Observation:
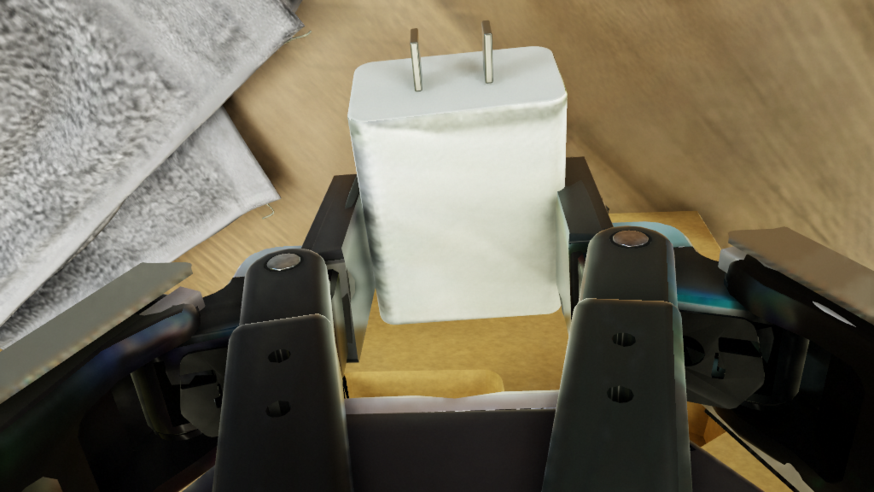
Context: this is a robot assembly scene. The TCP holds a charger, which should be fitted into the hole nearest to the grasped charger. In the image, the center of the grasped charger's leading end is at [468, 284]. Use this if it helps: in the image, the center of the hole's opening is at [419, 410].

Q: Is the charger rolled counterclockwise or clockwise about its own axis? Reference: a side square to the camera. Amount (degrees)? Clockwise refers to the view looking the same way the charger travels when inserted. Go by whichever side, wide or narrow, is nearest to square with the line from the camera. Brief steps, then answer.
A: Across its leading end, its midline runs from [382, 290] to [555, 278]
Square to the camera, that would run from [382, 291] to [555, 277]
So it's rolled about 1° clockwise
Answer: clockwise, 1°

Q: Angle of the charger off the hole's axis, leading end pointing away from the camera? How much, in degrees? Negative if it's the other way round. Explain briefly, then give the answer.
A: If it were straight, the charger would be seen about 53° from end-on
It's seen about 48° from end-on
Its tail end leans 53 - 48 = 5° toward the camera, so its leading end points away from the camera
Answer: 5

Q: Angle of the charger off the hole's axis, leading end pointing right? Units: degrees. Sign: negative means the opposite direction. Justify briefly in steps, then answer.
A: Leading end at [468, 284]
50 mm back along its center line: [450, 71]
If it were straight, that would be at [467, 61]
The difference has a component of 17.4 px left
At about 5.67 px/mm, that's 17.4 / 5.67 = 3.1 mm
Its tail end leans asin(3.1 / 50) = 4° that way, so its leading end points right
Answer: 4

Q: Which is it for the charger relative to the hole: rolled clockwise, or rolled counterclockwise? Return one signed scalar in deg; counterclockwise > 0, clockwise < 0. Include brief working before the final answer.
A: Across its leading end, its midline runs from [382, 290] to [555, 278]
Matched to the hole, that would run from [382, 291] to [555, 277]
So it's rolled about 1° clockwise
Answer: -1

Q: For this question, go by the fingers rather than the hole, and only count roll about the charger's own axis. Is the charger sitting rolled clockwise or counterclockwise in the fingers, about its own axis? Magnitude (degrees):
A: counterclockwise, 2°

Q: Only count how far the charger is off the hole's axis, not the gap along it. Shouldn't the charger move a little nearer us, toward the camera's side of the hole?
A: Yes

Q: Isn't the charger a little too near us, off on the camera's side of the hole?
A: No
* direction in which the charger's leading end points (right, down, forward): [0.09, 0.78, 0.62]

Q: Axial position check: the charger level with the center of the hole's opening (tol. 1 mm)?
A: no
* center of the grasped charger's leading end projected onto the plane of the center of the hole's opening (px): [468, 367]
